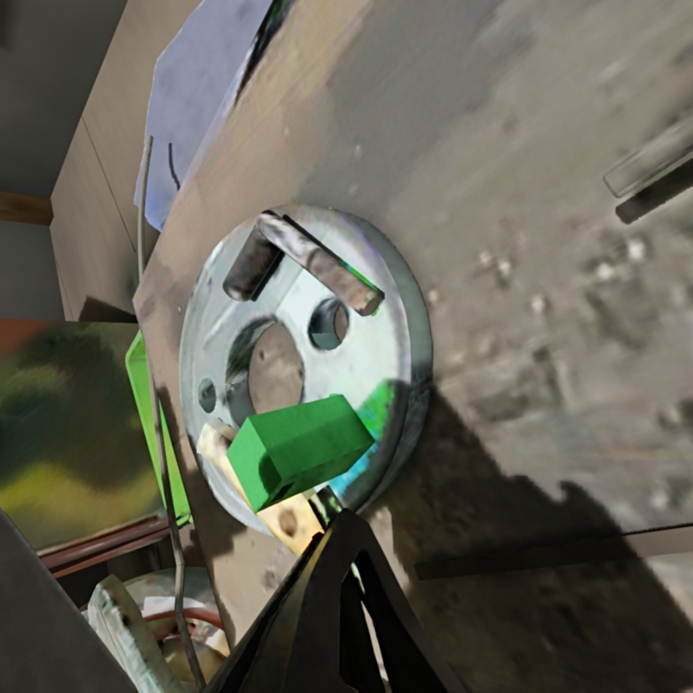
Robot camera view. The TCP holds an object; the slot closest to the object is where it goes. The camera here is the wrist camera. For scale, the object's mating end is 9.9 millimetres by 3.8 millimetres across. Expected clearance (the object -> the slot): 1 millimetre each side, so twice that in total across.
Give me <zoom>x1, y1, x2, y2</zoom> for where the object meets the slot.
<zoom>240, 420, 390, 570</zoom>
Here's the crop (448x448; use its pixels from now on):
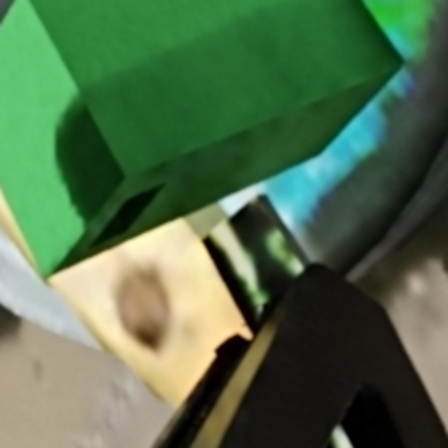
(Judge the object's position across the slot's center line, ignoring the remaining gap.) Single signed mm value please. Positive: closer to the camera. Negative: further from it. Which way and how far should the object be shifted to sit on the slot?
11.1
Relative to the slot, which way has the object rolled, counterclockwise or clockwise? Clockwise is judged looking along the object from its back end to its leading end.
clockwise
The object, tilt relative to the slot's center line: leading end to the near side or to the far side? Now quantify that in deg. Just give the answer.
far side, 0.1°
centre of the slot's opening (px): [126, 216]
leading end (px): [232, 216]
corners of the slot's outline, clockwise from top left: [127, 198], [167, 181], [126, 232], [86, 250]
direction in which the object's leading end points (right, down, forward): [-0.55, -0.72, 0.43]
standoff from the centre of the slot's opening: 4.5 mm
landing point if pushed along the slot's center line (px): [214, 185]
